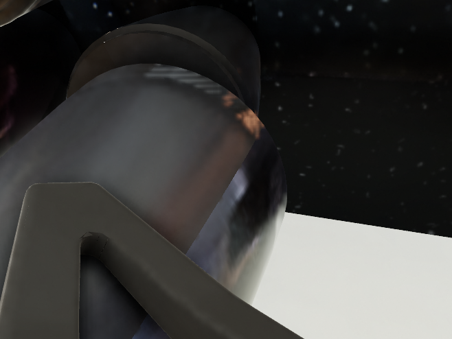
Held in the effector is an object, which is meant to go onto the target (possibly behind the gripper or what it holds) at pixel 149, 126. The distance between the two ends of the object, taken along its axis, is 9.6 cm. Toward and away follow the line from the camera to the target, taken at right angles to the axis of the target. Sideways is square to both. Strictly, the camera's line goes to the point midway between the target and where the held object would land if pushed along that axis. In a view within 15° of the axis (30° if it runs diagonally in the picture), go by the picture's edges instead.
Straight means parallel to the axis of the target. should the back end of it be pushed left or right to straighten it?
right
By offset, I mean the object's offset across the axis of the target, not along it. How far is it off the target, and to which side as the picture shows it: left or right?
14 mm to the right
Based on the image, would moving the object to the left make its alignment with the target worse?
No
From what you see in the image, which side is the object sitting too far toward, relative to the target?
The right
